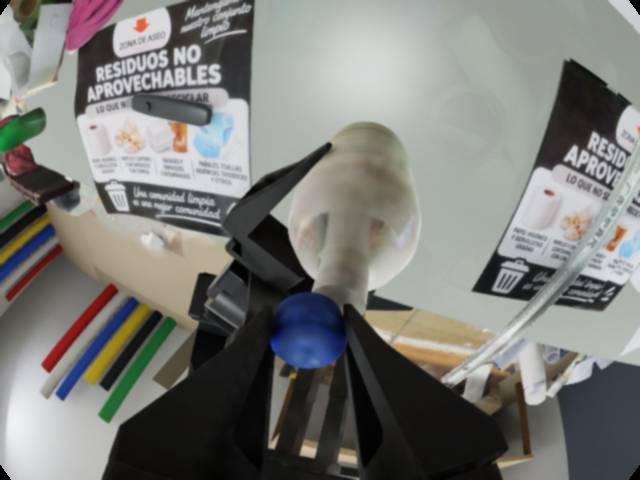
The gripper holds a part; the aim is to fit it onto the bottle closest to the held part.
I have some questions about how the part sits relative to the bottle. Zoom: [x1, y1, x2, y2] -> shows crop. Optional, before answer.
[240, 250, 400, 410]
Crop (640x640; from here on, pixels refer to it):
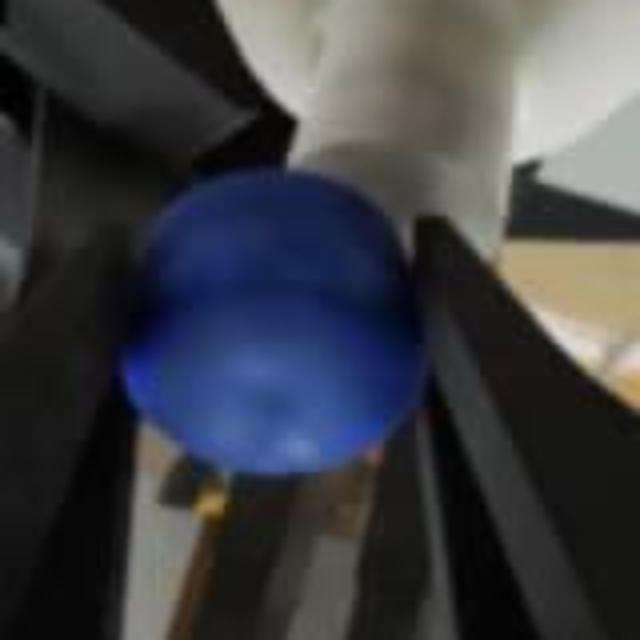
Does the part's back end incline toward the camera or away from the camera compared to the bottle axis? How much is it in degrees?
20° toward
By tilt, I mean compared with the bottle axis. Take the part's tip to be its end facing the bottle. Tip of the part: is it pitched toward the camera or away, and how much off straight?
Away, 20°
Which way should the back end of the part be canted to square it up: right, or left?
It should be canted left.
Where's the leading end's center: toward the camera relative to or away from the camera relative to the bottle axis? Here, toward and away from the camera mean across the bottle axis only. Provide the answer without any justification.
Away
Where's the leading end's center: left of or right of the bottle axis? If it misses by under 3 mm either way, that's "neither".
Left
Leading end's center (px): (273, 285)
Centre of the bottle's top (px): (389, 220)
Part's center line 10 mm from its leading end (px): (274, 346)
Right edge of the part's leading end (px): (407, 303)
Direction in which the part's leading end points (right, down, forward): [-0.04, -0.33, 0.94]
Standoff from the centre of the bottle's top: 8.9 mm
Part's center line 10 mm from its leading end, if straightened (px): (248, 364)
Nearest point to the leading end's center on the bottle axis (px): (373, 287)
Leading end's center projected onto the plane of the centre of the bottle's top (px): (293, 220)
